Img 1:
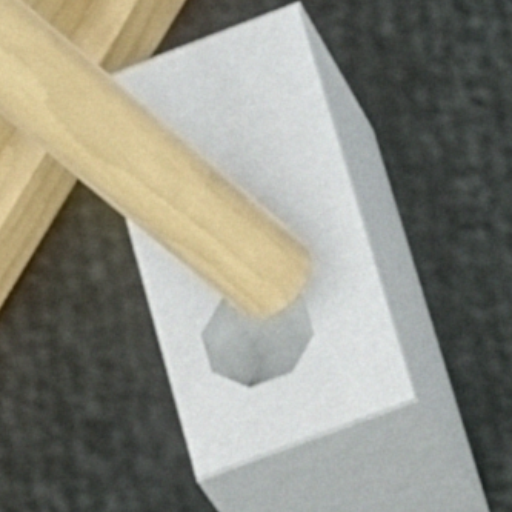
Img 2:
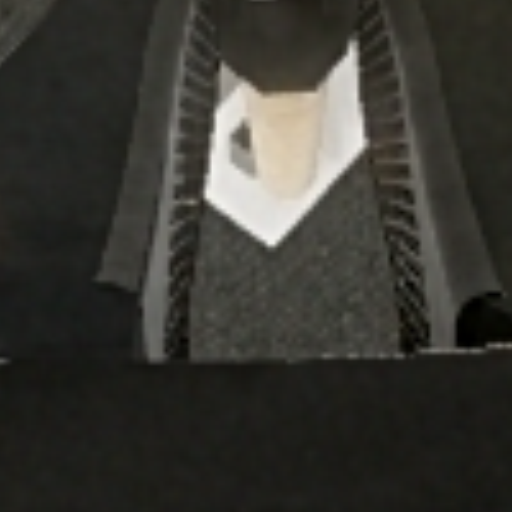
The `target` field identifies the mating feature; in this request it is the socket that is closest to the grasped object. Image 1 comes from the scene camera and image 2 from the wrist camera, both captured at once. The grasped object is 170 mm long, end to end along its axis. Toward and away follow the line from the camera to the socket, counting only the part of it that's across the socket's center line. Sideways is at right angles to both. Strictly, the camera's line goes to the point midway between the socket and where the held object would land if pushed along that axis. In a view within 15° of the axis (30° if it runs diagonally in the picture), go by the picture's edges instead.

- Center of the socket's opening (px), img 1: (257, 333)
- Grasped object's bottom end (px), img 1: (279, 282)
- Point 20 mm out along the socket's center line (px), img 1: (206, 256)
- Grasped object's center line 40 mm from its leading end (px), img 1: (49, 89)
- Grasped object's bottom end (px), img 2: (287, 174)
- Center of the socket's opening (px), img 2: (261, 146)
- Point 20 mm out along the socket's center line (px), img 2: (266, 181)
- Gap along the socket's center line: 8.1 mm
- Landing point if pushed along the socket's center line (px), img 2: (284, 160)
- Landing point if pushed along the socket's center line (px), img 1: (299, 313)
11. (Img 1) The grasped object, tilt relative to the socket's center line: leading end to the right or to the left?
Right
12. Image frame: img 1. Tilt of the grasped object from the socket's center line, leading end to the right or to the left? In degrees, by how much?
Right, 14.0°
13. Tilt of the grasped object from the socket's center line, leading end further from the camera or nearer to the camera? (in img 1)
Nearer
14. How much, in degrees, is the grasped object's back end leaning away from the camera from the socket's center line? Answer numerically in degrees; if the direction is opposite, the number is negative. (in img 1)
+22.5
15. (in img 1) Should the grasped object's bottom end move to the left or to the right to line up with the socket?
Left
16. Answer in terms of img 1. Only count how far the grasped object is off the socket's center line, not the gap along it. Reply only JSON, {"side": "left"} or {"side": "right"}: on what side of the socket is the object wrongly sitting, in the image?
{"side": "right"}
